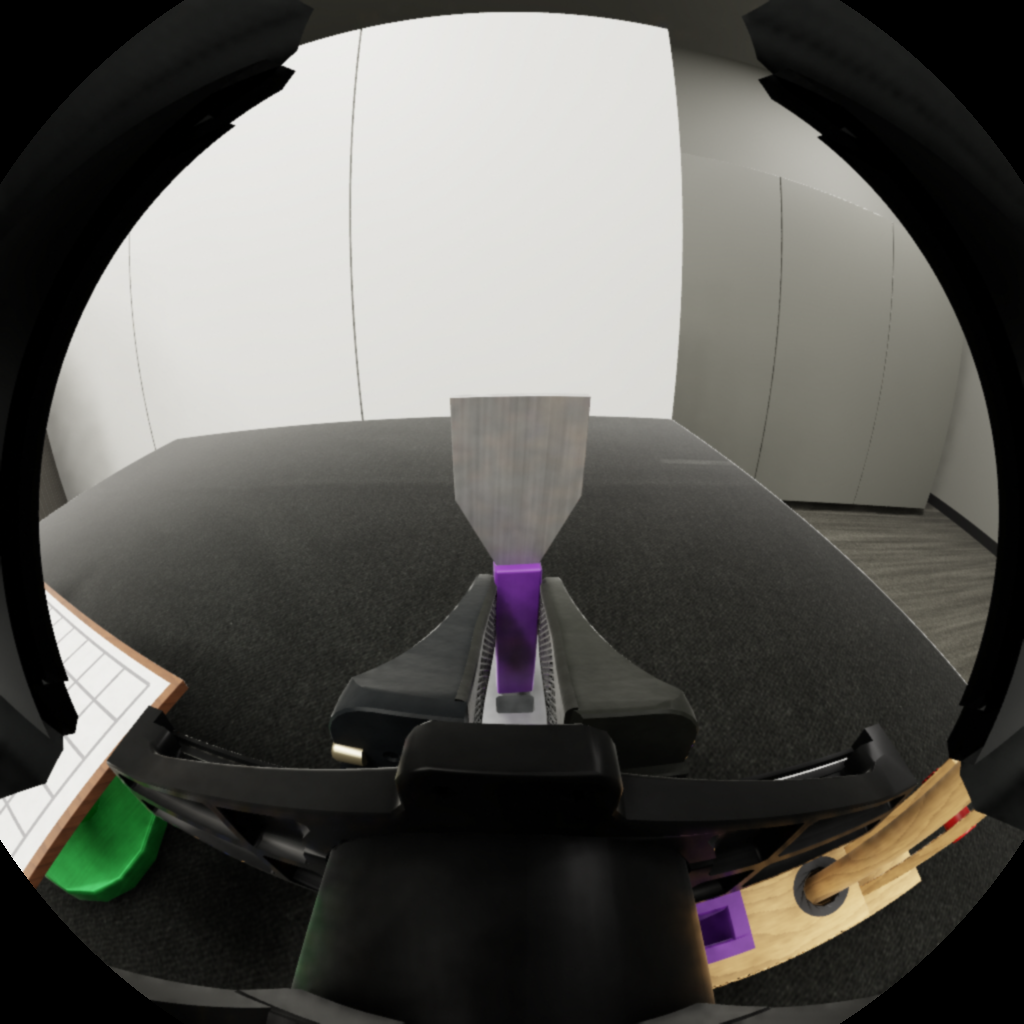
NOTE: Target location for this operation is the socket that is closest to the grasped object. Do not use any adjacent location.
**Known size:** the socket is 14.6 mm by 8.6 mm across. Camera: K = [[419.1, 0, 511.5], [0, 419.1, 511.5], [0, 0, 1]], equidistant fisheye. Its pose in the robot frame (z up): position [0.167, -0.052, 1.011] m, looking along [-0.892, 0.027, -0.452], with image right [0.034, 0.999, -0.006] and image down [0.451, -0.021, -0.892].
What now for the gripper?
Swing the grasped object's top 4 degrees to the far side, pivoting on its leading end. Twist it 4 degrees clockwise, as seen from its top. Shift the grasped object 0.0076 m to the near side. Then push it straight in.

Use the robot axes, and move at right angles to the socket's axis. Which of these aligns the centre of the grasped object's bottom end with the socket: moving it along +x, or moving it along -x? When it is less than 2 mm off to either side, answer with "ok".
+x

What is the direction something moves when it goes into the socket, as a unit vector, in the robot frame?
[0.00, 0.00, -1.00]

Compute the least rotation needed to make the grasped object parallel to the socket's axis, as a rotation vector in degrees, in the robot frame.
[1, -4, 0]

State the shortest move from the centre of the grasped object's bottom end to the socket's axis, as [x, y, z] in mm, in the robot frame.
[7.7, 0.0, 0.0]

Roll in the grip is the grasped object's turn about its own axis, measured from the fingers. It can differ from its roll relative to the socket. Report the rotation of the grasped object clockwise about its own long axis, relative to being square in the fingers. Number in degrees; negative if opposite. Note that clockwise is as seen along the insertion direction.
-7
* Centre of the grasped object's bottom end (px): (514, 685)
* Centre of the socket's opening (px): (515, 704)
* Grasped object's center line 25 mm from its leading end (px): (515, 645)
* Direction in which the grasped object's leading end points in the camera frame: [-0.01, 0.86, 0.51]
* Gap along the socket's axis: 0.0021 m
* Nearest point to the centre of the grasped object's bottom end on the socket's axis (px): (515, 701)
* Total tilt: 4 degrees
